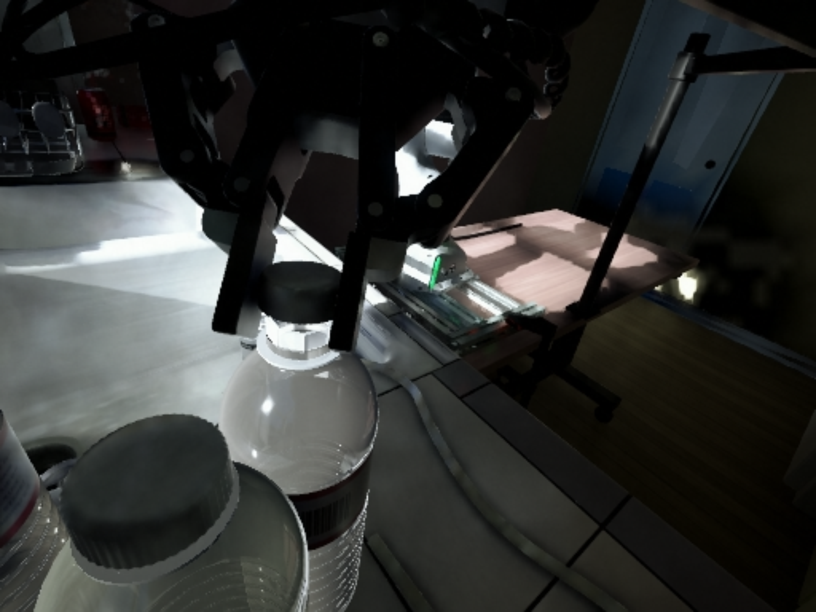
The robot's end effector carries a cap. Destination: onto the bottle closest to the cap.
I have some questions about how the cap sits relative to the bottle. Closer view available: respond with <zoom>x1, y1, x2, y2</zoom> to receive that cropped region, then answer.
<zoom>210, 220, 370, 380</zoom>
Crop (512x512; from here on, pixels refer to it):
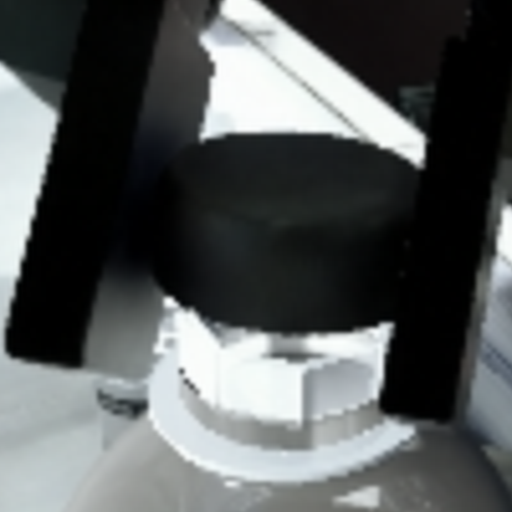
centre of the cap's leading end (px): (296,271)
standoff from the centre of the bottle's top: 4.0 mm
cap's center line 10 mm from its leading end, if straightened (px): (296,190)
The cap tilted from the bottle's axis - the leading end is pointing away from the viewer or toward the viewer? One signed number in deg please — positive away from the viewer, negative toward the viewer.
-5
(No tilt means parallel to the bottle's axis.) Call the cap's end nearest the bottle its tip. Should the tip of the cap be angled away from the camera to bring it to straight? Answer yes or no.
yes
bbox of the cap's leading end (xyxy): [150, 214, 434, 339]
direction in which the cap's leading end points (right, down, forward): [-0.16, 0.89, 0.43]
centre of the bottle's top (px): (295,304)
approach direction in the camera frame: [-0.13, 0.85, 0.51]
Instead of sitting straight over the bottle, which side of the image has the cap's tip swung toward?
Left
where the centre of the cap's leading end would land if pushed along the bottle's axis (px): (297,301)
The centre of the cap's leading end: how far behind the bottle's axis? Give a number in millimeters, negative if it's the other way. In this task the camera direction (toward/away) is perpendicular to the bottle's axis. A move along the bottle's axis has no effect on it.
0.6
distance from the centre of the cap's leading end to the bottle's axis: 0.6 mm
